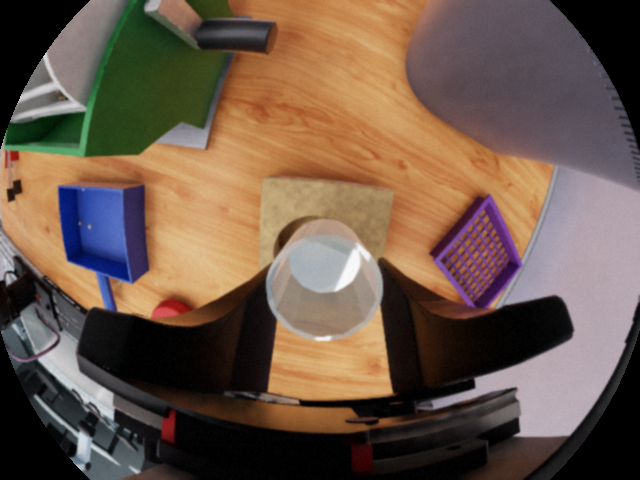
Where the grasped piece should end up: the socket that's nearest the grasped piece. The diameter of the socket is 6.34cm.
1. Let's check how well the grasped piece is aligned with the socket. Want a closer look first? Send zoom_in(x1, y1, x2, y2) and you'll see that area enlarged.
zoom_in(260, 200, 440, 380)
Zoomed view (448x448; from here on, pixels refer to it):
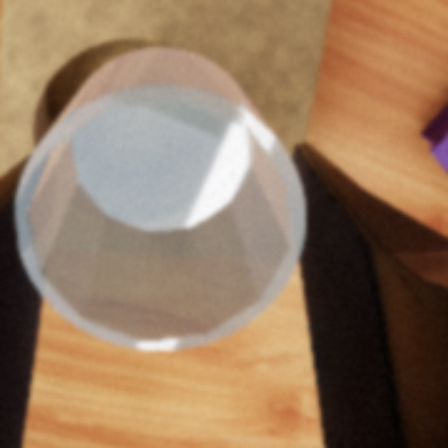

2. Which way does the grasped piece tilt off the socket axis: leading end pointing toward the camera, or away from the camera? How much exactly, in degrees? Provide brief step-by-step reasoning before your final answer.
Leading end at [160, 143]
50 mm back along its center line: [160, 203]
If it were straight, that would be at [179, 225]
The difference has a component of 23.7 px toward the camera
At about 3.76 px/mm, that's 23.7 / 3.76 = 6.3 mm
Its tail end leans asin(6.3 / 50) = 7° that way, so its leading end points away from the camera
=> away, 7°

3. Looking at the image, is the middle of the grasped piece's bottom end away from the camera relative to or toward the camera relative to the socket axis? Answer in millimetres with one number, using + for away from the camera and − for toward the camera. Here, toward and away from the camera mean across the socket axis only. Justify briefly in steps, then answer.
Leading end at [160, 143], socket at [132, 136]
Gap along the axis ≈ 5.0 mm
Pushed straight in, it lands at [159, 137]
Its miss has a component of 5.1 px away from the camera
Scale that way ≈ 2.91 px/mm
Offset = 5.1 / 2.91 = 1.8 mm
=> +1.8

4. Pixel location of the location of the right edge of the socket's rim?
[230, 119]

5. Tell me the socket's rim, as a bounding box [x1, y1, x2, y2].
[32, 38, 230, 223]

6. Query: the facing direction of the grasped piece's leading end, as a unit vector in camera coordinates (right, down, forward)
[0.02, -0.20, 0.98]

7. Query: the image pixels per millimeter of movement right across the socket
3.1

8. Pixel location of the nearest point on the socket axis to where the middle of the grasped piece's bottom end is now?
[133, 142]

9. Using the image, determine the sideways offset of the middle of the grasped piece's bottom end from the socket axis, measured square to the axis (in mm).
8.5 mm
